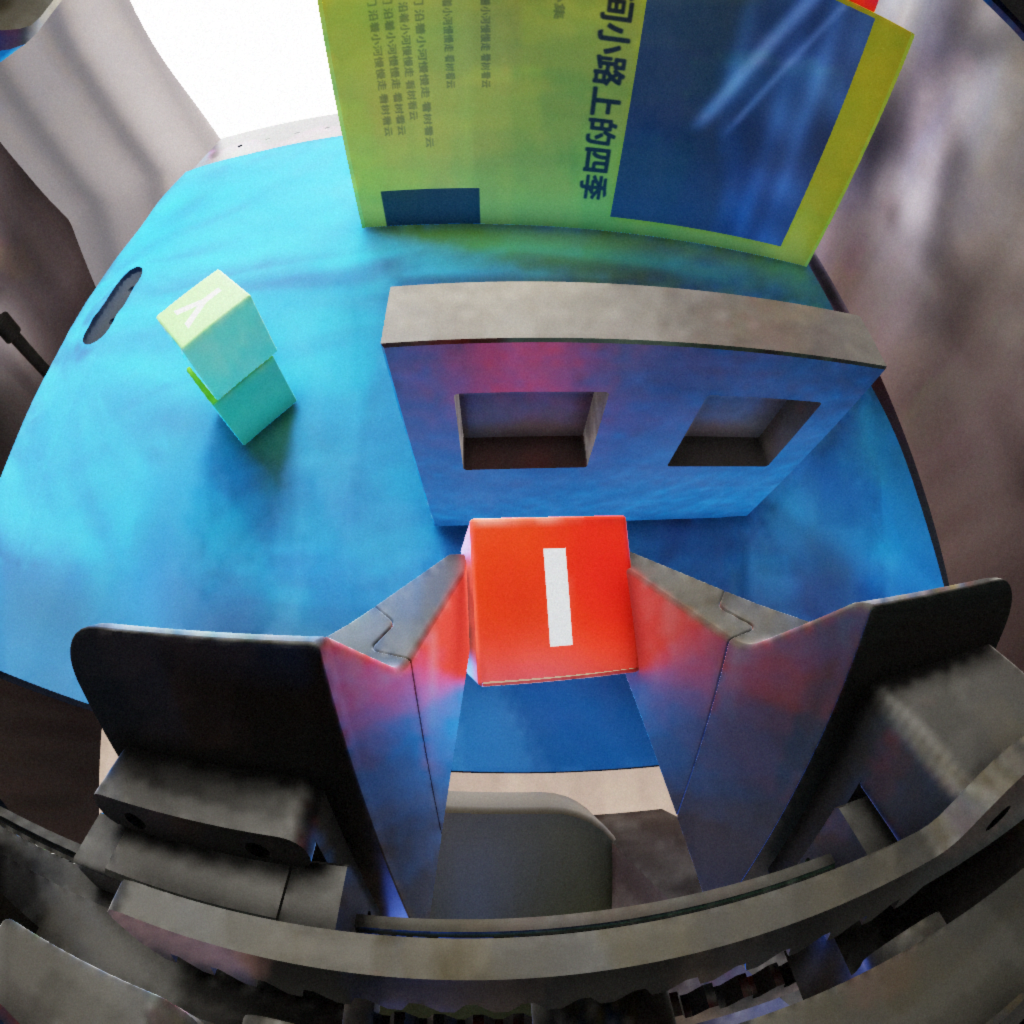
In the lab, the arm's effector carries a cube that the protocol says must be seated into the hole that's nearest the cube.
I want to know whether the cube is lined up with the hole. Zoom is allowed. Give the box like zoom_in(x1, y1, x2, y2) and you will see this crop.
zoom_in(270, 280, 740, 750)
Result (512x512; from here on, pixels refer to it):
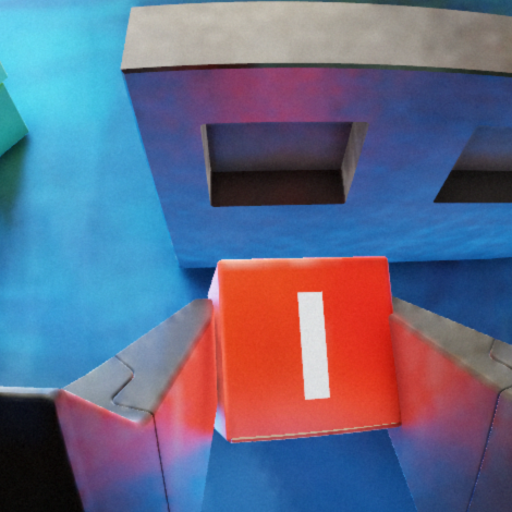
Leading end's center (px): [288, 275]
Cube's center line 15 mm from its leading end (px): [294, 352]
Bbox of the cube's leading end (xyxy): [207, 254, 388, 291]
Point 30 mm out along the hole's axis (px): [289, 293]
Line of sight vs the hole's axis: 57°
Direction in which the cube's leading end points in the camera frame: [-0.06, -0.97, 0.25]
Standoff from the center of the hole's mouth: 28.2 mm
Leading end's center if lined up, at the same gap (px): [289, 285]
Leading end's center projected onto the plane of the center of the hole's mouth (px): [280, 154]
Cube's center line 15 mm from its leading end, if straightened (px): [293, 350]
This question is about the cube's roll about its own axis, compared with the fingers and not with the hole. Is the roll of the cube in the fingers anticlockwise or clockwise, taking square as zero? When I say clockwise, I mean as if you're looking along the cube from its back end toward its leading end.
Clockwise
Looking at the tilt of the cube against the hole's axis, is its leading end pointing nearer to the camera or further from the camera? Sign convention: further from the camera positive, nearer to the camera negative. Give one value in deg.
-10
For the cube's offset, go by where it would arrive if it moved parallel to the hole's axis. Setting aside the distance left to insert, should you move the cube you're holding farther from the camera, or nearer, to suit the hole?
Farther
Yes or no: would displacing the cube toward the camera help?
No
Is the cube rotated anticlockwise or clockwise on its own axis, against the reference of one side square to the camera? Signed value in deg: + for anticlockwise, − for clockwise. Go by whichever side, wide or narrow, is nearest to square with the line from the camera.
-12
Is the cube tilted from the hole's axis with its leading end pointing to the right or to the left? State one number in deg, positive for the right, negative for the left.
-1
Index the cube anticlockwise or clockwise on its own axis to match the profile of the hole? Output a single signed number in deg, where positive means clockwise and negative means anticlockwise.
-7
